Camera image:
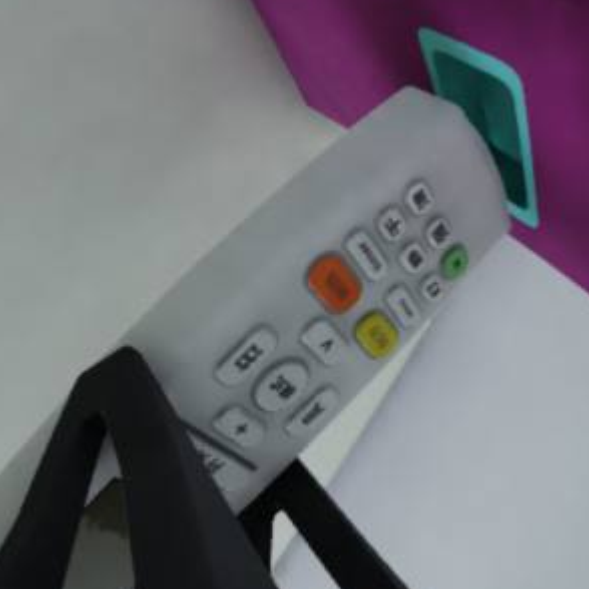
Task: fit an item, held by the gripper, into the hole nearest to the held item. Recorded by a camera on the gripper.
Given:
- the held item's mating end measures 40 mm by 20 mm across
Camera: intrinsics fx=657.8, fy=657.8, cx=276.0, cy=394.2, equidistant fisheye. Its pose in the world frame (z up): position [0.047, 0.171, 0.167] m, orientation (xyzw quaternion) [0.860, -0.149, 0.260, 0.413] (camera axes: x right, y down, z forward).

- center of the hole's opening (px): (484, 134)
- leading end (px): (470, 150)
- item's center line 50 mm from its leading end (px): (309, 306)
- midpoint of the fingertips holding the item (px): (192, 413)
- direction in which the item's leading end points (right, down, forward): [0.71, -0.70, -0.10]
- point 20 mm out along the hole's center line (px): (423, 189)
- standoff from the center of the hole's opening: 5 mm
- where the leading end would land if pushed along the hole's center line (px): (485, 137)
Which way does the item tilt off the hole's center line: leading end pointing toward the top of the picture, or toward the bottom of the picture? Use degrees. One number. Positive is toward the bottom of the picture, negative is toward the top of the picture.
-2
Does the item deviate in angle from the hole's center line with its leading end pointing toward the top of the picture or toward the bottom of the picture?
up
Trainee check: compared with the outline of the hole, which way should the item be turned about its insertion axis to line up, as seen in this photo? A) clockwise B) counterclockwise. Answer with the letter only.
A
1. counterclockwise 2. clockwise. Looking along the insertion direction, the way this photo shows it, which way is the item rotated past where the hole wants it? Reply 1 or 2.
1
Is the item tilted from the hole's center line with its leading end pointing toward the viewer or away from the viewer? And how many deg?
toward, 4°
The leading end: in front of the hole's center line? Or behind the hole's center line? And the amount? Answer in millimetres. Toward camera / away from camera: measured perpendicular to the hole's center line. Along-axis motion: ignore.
behind, 1 mm
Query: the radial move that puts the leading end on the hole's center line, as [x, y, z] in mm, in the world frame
[-0.5, 1.0, -0.1]
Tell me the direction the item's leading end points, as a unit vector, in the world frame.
[0.88, 0.48, 0.02]
